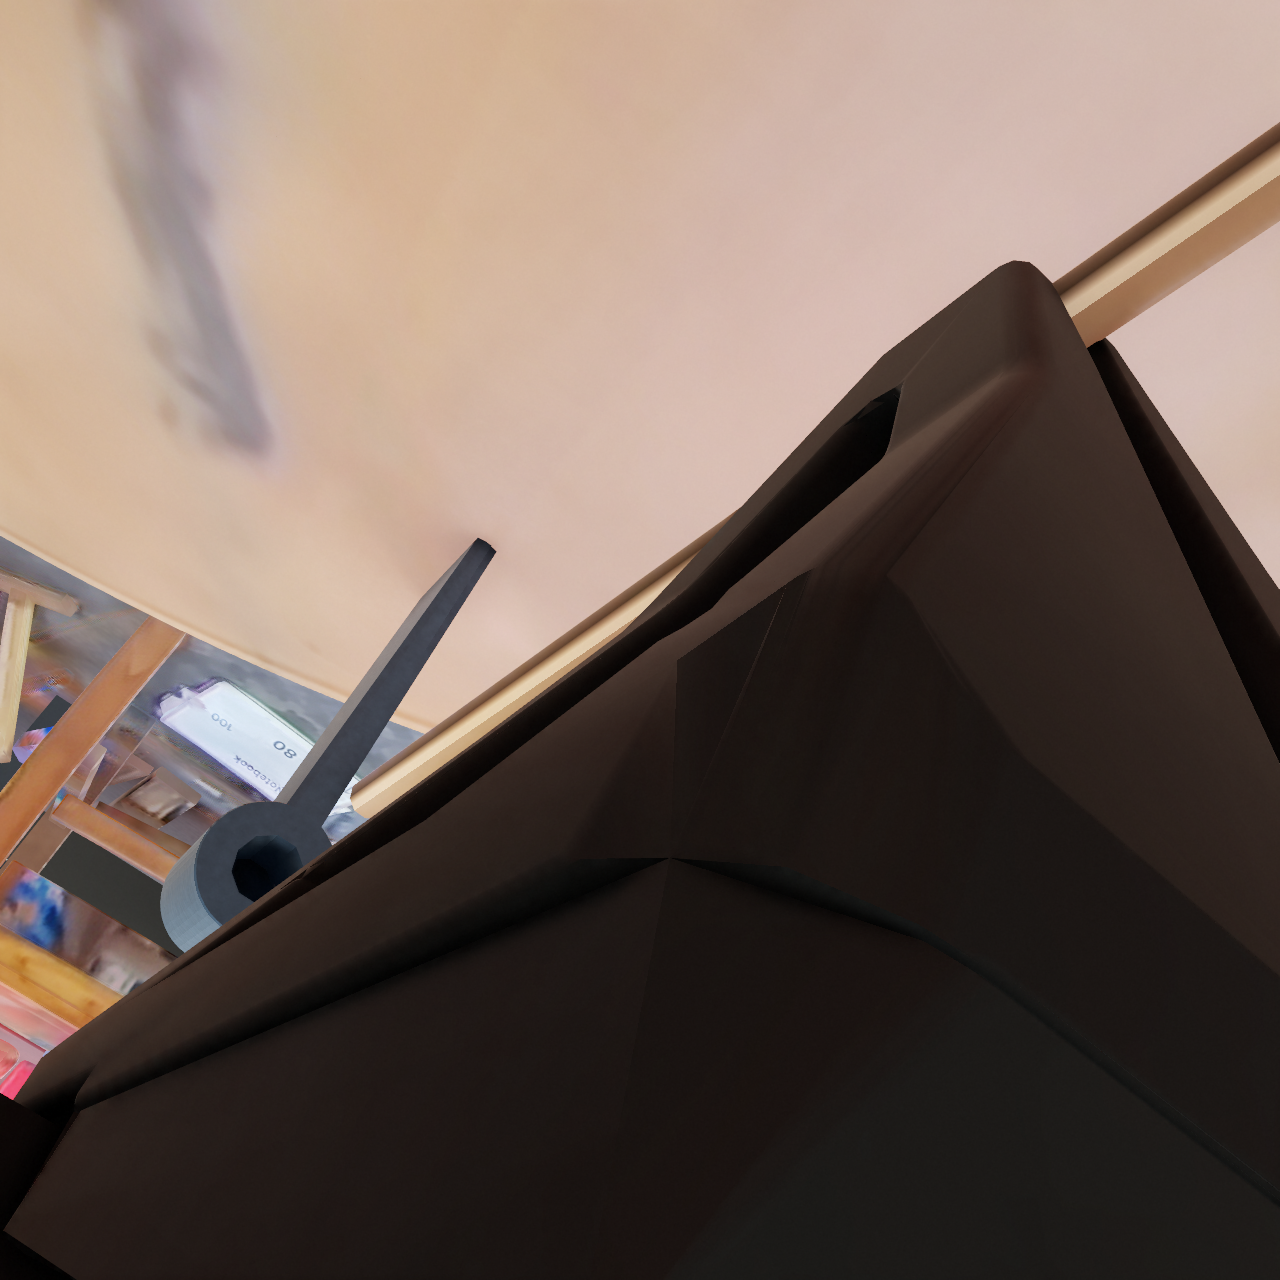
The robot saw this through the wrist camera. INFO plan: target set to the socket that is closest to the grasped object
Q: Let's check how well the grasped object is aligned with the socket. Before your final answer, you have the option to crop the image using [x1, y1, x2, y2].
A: [230, 690, 510, 970]
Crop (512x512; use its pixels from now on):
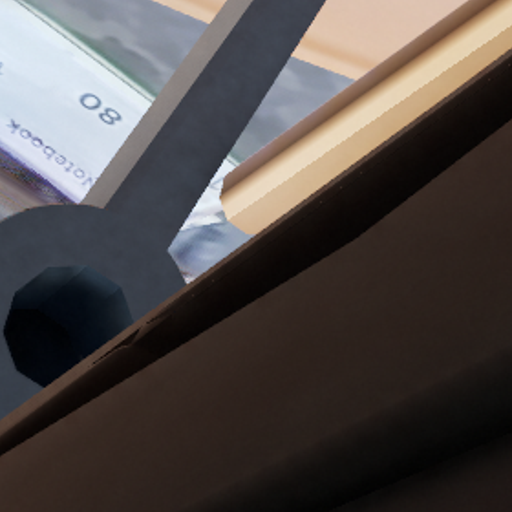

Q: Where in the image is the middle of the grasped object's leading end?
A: [250, 202]

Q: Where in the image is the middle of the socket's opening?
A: [69, 328]

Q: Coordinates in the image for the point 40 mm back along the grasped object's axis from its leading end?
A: [508, 24]

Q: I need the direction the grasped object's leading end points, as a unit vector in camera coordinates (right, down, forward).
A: [-0.56, 0.37, 0.74]

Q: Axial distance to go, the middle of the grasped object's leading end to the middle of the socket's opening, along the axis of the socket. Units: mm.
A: 26.7 mm

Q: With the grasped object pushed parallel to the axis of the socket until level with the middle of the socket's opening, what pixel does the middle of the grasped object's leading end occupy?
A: [159, 269]

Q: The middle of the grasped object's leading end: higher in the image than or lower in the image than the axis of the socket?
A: Higher

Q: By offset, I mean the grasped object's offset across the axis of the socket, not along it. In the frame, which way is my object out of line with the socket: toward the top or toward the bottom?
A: top

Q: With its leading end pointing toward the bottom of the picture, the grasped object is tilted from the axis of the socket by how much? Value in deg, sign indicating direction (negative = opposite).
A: 5

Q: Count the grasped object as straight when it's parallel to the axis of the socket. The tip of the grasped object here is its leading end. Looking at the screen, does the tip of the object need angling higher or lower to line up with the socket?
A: Higher

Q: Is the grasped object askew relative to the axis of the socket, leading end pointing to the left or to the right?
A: Left

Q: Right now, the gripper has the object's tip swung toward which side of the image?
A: Left

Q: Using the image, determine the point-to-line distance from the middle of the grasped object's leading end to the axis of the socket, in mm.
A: 9.0 mm

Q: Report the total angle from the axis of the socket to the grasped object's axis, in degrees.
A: 9 degrees
